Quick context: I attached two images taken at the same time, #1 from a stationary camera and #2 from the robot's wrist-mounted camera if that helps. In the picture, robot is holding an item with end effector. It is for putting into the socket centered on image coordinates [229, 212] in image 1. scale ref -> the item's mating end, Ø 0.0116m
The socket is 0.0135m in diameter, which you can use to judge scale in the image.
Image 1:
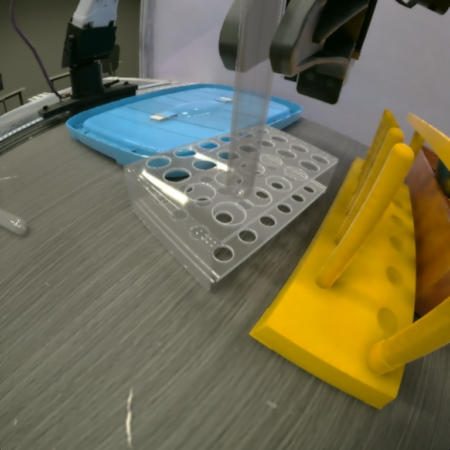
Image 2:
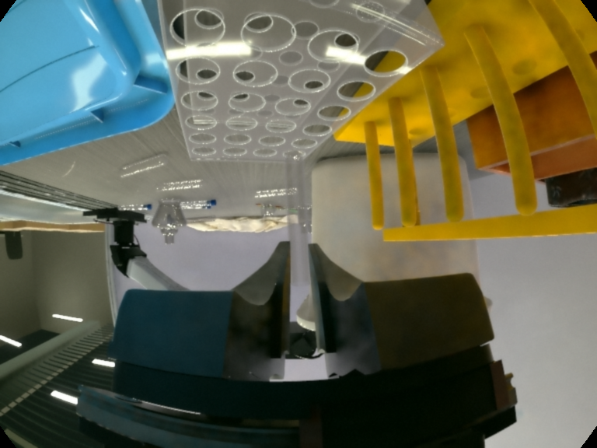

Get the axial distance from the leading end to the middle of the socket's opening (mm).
2.2

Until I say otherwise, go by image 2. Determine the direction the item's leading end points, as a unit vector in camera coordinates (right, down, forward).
[-0.05, -1.00, -0.05]

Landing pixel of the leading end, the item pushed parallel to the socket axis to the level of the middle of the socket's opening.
(293,149)

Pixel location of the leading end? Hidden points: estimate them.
(293,153)

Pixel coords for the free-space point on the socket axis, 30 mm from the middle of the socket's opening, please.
(296,201)

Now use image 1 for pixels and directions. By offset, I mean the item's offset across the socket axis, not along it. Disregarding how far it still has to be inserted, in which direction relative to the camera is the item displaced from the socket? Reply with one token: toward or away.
away

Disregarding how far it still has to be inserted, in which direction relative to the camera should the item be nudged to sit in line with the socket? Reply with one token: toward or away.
toward

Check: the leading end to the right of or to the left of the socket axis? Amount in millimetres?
2.7 mm right

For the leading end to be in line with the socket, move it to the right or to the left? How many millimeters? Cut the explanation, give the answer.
2.7 mm left

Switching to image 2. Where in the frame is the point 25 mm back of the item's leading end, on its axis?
(295,194)

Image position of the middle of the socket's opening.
(294,154)

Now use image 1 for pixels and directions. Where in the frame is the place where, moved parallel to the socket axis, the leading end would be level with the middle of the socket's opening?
(237,200)

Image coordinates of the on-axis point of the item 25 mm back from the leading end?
(245,147)

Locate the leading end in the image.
(238,196)

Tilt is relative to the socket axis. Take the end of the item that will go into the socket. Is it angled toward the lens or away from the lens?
Away from the lens

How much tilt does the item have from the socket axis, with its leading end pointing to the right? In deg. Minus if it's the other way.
1

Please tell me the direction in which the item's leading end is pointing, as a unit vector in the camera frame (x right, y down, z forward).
[-0.06, 0.63, 0.77]
